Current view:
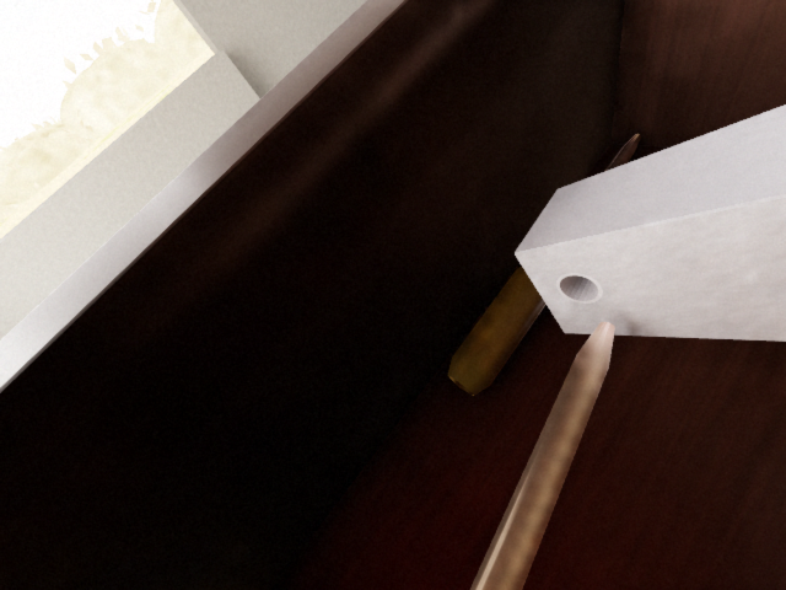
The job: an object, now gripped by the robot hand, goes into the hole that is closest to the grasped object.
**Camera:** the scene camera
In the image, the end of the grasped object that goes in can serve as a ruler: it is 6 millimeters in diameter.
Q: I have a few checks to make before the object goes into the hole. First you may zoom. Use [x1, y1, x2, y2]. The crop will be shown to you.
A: [530, 210, 750, 430]
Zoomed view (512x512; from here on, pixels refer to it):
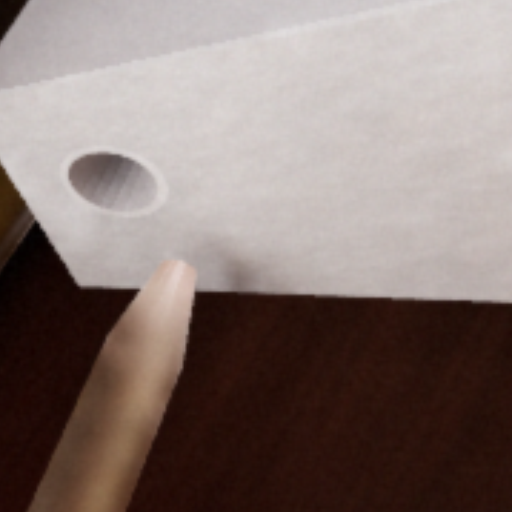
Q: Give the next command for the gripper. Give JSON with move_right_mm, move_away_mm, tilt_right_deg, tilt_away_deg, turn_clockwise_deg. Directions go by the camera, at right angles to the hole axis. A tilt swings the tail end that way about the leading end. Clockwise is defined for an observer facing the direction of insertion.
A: {"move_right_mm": -8.0, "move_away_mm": -3.8, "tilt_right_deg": 0, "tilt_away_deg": -1, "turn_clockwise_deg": 0}
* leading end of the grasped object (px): (177, 270)
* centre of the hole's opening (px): (111, 182)
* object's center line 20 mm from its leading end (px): (103, 445)
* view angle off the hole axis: 47 degrees
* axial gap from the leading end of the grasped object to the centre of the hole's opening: 4.6 mm
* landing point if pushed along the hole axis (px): (191, 236)
